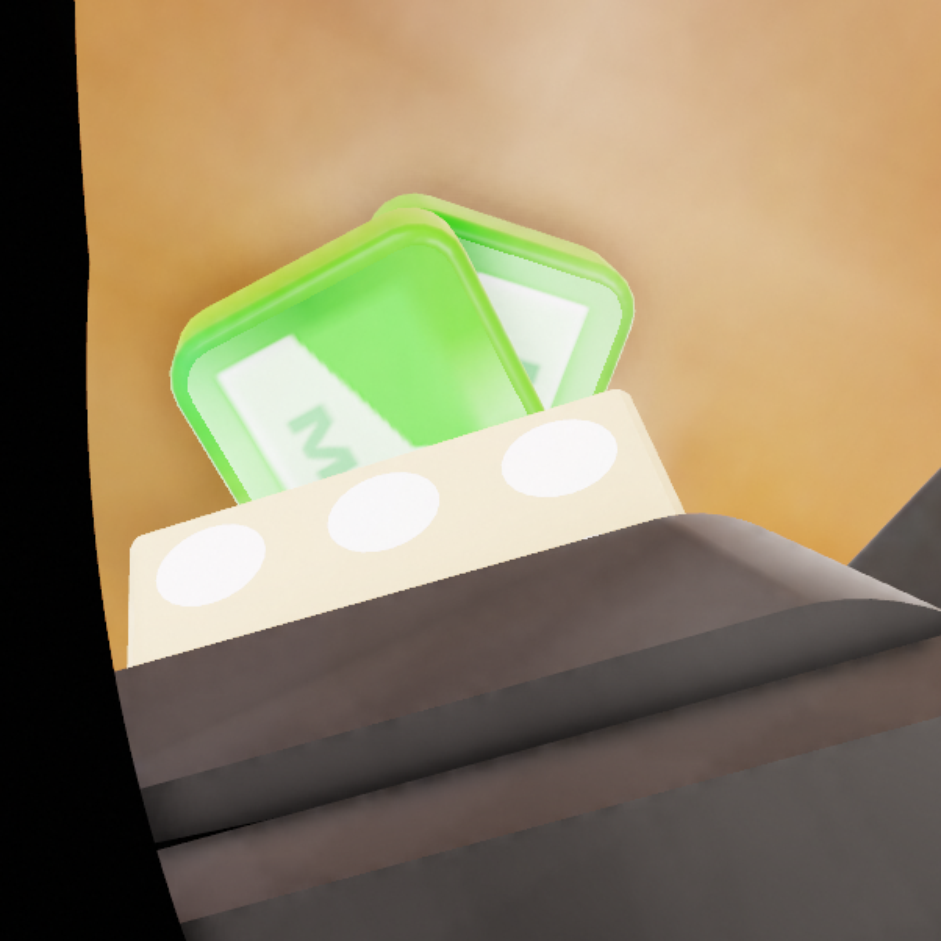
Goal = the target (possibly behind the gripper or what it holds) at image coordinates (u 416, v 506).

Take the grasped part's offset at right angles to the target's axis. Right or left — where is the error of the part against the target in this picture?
Left
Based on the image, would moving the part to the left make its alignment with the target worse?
Yes
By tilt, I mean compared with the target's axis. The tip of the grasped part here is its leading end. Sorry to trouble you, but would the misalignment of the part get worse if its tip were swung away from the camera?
No
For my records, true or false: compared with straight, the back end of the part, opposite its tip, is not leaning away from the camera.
False
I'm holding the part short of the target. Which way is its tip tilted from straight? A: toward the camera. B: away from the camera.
A
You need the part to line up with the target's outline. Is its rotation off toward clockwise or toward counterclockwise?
It's off toward clockwise.
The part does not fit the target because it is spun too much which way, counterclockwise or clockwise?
clockwise
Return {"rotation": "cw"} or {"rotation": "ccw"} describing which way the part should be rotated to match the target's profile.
{"rotation": "ccw"}
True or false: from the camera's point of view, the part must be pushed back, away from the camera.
True
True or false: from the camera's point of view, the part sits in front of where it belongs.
True
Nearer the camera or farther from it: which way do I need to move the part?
Farther from it.
